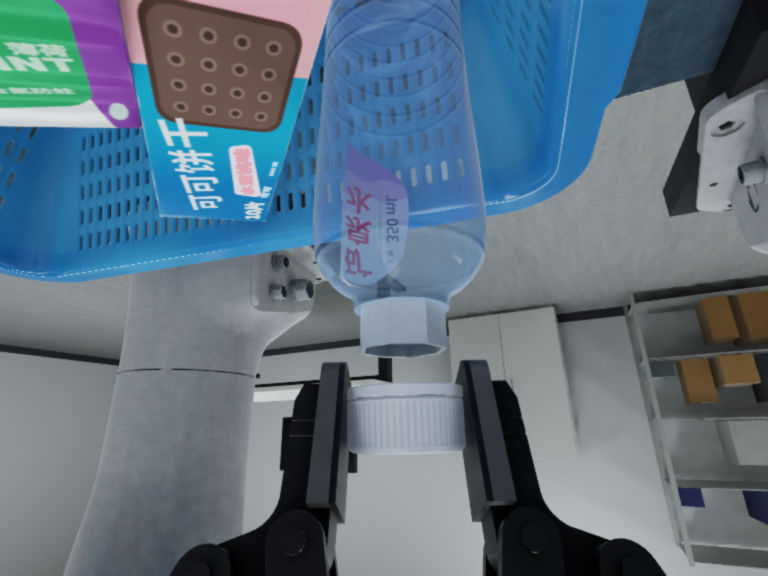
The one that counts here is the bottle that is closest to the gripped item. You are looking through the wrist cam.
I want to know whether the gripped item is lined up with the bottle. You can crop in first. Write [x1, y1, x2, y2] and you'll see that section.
[300, 300, 500, 500]
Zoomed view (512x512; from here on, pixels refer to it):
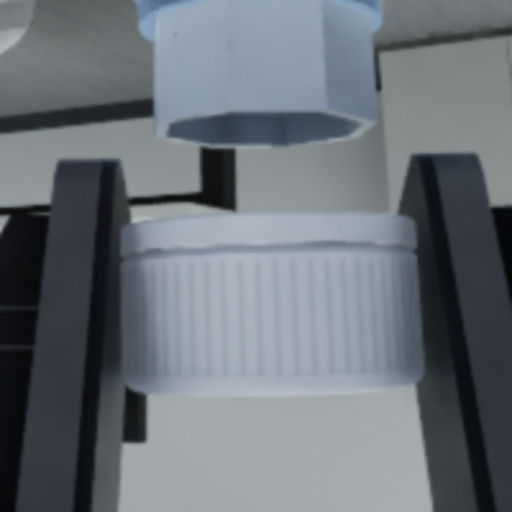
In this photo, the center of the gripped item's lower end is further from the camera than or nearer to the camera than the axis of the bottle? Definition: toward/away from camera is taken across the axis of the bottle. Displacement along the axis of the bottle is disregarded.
Nearer
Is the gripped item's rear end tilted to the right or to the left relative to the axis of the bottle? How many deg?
0°
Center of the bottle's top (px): (263, 130)
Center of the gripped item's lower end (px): (266, 225)
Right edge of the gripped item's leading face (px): (413, 221)
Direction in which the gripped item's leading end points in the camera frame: [-0.02, -0.95, 0.32]
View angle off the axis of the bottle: 80°
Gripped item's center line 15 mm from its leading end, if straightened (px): (271, 367)
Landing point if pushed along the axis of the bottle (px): (263, 124)
